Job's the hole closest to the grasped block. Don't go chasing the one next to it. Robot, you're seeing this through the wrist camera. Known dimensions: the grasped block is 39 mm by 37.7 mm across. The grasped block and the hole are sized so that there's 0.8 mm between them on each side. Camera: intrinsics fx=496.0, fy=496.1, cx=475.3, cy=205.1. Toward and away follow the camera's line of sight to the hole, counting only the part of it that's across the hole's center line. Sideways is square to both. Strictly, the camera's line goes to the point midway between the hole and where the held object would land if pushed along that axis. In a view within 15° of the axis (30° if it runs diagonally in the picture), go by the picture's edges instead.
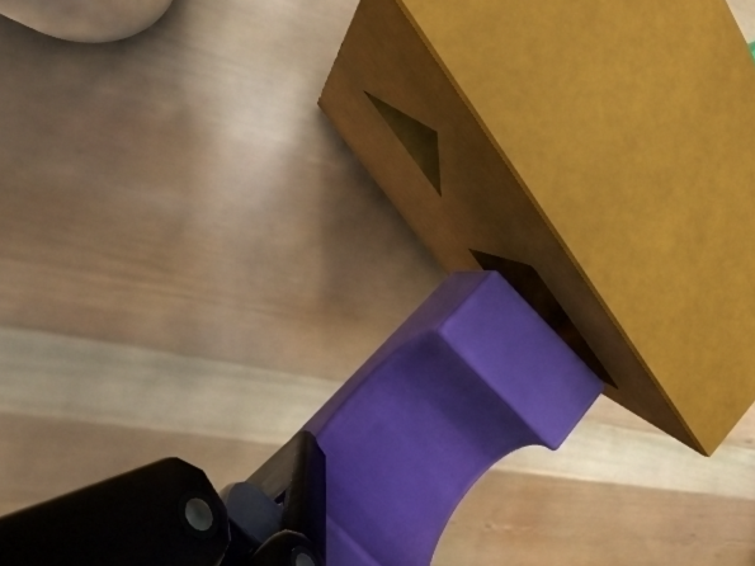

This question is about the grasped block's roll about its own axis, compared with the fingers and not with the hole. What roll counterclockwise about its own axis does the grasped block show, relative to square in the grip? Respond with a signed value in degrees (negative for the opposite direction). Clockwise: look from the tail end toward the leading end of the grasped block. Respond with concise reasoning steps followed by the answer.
Across its leading end, its midline runs from (472, 268) to (569, 370)
Square in the fingers, that would run from (476, 268) to (564, 367)
So it's rolled about 9° counterclockwise
=> 9

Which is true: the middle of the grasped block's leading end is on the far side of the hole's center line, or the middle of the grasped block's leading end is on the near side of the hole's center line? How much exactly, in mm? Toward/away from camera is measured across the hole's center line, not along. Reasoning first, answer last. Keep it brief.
Leading end at (521, 320), hole at (535, 311)
Gap along the axis ≈ 5.0 mm
Pushed straight in, it lands at (535, 307)
Its miss has a component of 3.0 px to the near side
Scale that way ≈ 0.9 px/mm
Offset = 3.0 / 0.9 = 3.3 mm
=> Near side, 3.3 mm

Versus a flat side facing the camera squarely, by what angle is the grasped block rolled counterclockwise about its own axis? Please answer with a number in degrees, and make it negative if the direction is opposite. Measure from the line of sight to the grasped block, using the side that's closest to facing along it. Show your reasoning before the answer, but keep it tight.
Across its leading end, its midline runs from (472, 268) to (569, 370)
Square to the camera, that would run from (468, 271) to (578, 372)
So it's rolled about 19° clockwise
=> -19

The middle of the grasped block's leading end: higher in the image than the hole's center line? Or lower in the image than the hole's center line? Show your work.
Leading end at (521, 320), hole at (535, 311)
Gap along the axis ≈ 5.0 mm
Pushed straight in, it lands at (535, 307)
Its miss has a component of 3.7 px toward the top of the picture
Scale that way ≈ 3.88 px/mm
Offset = 3.7 / 3.88 = 1.0 mm
=> Higher

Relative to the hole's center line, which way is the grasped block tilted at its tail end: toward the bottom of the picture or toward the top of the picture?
Down

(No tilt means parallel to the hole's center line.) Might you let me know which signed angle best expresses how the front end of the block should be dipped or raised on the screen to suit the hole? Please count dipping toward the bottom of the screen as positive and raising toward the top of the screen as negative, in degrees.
+5°

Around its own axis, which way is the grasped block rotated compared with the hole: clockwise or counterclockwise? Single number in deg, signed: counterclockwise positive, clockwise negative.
10

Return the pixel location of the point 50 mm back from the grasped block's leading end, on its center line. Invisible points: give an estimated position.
(380, 481)

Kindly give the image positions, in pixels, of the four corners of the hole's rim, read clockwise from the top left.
(467, 247), (532, 265), (620, 391), (538, 344)

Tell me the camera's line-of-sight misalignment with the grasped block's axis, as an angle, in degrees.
79 degrees

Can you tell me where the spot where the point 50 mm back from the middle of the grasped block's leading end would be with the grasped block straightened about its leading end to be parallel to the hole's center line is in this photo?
(367, 467)
